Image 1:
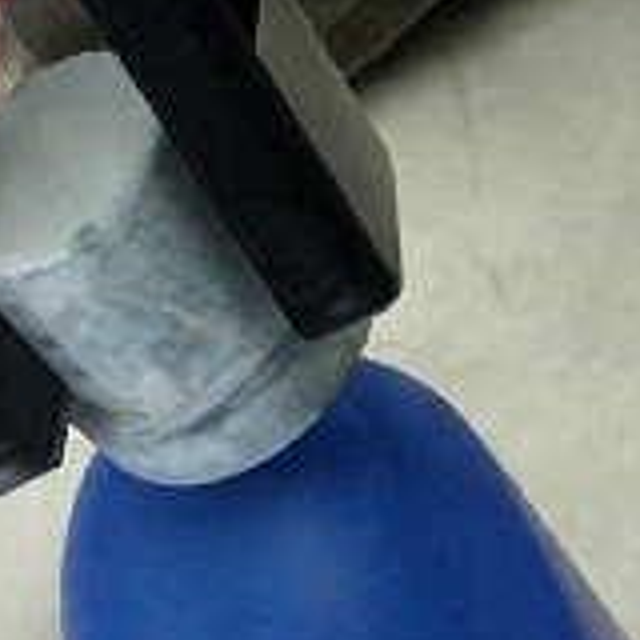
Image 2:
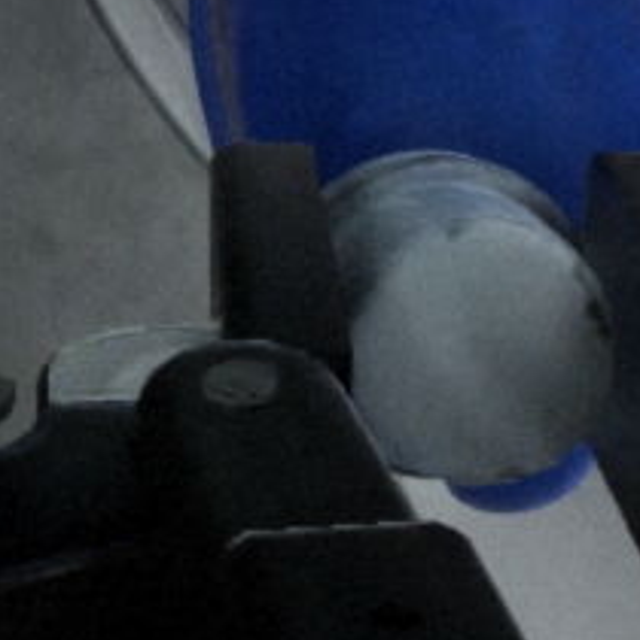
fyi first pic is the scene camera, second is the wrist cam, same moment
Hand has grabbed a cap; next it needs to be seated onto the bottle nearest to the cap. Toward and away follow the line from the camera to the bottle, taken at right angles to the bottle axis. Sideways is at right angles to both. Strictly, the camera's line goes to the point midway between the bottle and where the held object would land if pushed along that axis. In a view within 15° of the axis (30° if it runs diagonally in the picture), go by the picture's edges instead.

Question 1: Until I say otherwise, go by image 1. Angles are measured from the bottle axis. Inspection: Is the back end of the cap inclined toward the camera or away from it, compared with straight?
The back end is inclined 5° toward the camera.

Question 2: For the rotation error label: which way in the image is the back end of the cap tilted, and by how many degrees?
Left, 7°

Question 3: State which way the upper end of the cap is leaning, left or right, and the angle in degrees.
Left, 7 degrees

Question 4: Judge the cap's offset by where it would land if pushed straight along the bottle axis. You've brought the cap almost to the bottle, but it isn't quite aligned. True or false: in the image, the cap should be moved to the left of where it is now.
True
